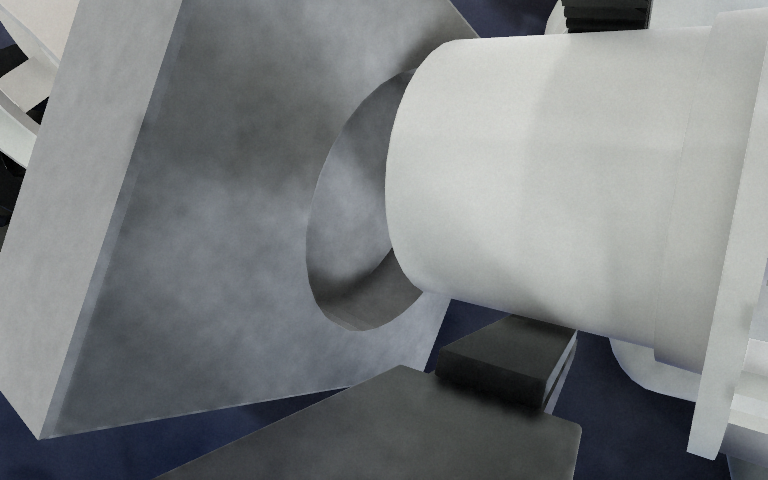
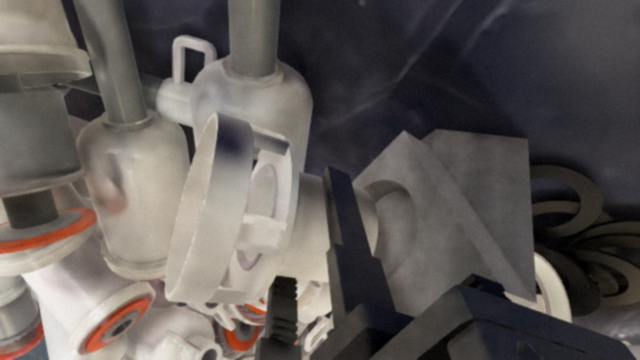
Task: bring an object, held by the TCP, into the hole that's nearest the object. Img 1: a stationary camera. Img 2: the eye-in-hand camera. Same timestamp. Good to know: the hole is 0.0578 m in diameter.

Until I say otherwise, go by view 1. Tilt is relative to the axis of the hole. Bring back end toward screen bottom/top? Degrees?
Toward screen bottom, 10°
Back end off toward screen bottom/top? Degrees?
Toward screen top, 10°
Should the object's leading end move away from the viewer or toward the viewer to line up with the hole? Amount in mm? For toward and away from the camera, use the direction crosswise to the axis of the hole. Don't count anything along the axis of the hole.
3.0 mm toward
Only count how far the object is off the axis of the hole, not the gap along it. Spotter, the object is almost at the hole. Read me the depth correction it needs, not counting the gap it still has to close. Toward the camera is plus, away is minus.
+3.0 mm
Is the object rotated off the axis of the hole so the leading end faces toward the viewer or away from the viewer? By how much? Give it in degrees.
1 degree toward
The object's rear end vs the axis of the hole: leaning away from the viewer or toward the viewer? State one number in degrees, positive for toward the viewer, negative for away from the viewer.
-1
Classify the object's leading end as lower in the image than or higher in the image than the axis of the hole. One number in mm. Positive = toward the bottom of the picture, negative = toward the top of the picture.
-10.4
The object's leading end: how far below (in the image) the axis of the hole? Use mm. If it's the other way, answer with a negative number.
-10.4
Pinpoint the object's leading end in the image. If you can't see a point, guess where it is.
[453, 171]
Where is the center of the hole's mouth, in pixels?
[404, 207]
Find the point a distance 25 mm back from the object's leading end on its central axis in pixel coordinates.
[574, 184]
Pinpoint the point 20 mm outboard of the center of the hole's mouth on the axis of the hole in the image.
[486, 237]
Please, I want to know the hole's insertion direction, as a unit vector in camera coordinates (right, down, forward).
[-0.77, -0.32, 0.55]
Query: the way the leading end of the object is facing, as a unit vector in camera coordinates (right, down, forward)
[-0.82, -0.16, 0.54]
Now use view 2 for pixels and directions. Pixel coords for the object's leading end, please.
[349, 235]
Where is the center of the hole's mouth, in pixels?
[372, 230]
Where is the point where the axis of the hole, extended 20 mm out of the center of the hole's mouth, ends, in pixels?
[344, 219]
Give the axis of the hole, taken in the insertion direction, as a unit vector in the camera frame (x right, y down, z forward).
[0.78, 0.35, 0.52]
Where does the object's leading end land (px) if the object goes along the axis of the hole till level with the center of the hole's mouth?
[358, 238]
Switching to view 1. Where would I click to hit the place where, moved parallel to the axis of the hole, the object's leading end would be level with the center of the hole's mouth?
[427, 164]
